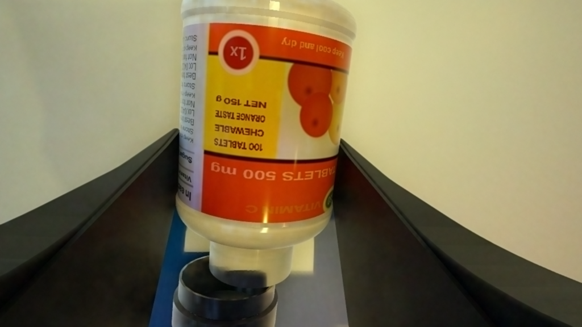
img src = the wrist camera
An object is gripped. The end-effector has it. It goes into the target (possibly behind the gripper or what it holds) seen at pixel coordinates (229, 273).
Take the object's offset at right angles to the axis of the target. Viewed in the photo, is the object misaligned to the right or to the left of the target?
Right
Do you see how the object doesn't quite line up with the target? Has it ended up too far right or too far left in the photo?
It's ended up too far right.
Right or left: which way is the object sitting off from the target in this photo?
right
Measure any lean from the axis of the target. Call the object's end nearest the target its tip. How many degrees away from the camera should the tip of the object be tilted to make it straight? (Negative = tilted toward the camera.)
-4.5°
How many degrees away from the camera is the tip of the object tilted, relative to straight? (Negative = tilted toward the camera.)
4.5°
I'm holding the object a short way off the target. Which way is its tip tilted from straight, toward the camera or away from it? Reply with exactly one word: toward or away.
away
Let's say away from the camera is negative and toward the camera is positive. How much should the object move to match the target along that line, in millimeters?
+2 mm
